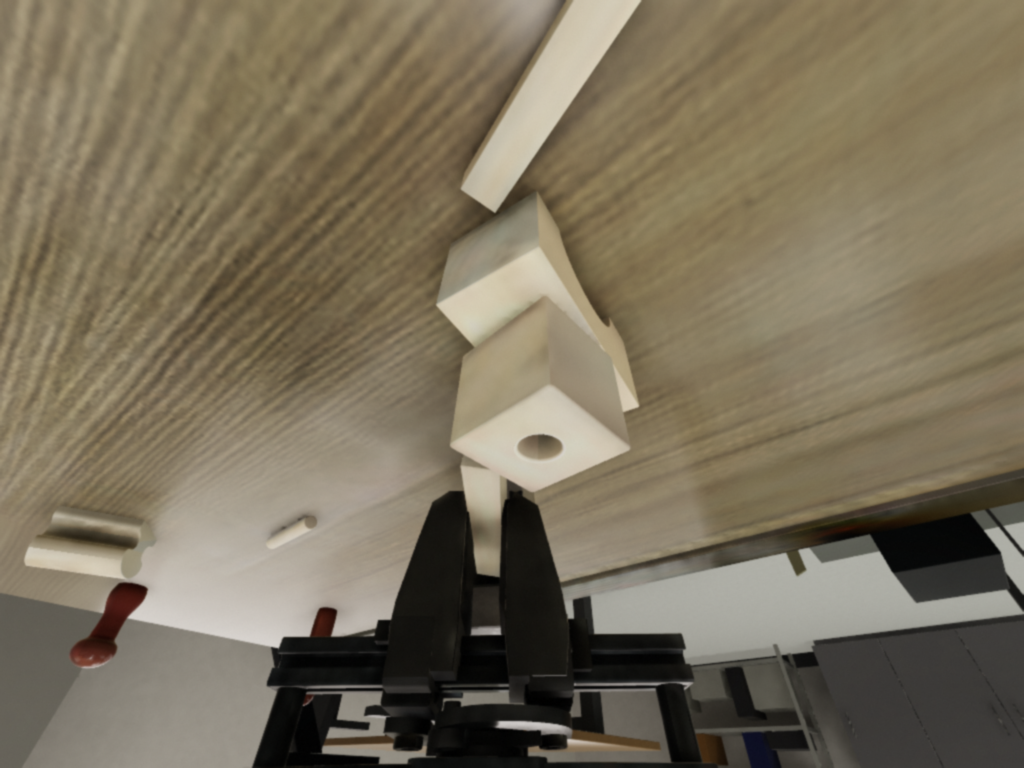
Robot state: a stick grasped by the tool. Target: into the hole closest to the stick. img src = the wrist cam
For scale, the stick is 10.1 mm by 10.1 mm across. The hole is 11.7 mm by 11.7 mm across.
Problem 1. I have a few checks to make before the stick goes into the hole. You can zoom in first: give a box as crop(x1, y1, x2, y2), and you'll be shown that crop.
crop(430, 500, 530, 600)
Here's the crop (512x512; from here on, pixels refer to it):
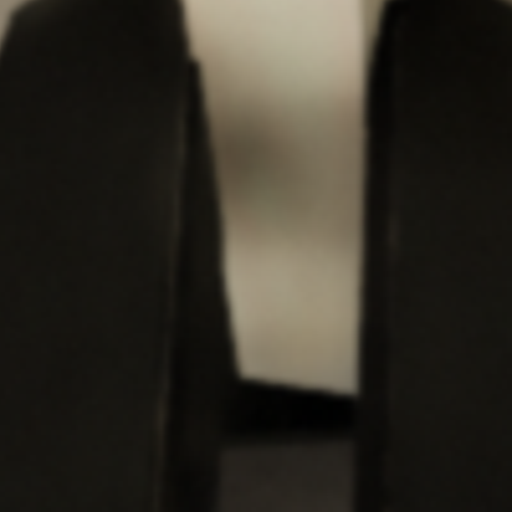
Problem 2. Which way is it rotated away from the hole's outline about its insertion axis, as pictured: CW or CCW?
CW
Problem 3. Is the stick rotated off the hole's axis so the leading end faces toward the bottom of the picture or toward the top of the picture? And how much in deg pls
Down, 1.6 deg
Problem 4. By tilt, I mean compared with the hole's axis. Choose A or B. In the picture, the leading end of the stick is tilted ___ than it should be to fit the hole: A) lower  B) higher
A
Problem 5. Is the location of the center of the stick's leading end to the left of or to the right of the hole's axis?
Right
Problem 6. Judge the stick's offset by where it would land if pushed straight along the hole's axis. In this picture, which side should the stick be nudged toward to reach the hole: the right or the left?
It should be nudged toward the left.
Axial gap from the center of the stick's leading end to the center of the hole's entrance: 4 mm
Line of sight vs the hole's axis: 25.7 deg
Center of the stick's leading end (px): [320, 318]
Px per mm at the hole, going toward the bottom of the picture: 13.8
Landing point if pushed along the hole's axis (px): [334, 338]
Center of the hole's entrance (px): [298, 347]
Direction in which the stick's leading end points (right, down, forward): [0.00, 0.71, 0.70]
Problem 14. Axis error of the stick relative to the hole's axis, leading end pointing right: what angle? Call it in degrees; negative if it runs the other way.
-13.4
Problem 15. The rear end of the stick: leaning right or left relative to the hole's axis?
Right
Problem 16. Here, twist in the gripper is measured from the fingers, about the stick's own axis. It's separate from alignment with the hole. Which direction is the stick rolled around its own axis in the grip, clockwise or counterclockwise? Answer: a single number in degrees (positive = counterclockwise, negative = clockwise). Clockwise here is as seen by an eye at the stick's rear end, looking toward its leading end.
-9.1
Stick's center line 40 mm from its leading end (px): [298, 43]
